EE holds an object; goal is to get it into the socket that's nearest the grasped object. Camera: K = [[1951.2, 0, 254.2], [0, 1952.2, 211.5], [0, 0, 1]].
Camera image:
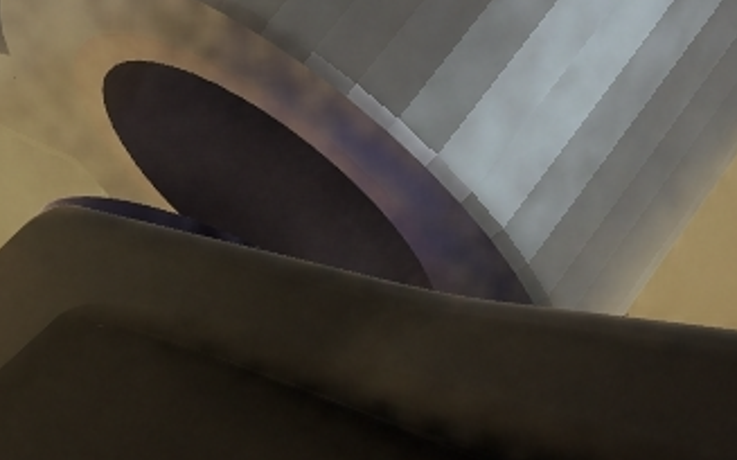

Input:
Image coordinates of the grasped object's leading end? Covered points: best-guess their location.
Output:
[202, 286]
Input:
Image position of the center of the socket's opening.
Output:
[266, 207]
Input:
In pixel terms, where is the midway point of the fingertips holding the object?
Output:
[157, 354]
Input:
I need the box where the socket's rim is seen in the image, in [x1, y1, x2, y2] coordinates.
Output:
[103, 60, 438, 344]
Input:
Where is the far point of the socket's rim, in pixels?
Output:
[226, 256]
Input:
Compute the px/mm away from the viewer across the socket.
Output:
6.7
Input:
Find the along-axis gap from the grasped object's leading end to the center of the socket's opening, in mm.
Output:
4.4
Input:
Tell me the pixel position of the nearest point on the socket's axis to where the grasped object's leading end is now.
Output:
[212, 273]
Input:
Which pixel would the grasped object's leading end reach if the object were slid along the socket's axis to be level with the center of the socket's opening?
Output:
[254, 221]
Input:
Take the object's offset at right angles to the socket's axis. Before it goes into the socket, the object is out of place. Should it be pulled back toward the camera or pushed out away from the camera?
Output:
Pulled back
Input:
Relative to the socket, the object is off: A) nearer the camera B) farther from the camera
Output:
B
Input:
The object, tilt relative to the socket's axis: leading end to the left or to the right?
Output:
Left
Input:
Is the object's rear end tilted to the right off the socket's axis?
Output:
Yes
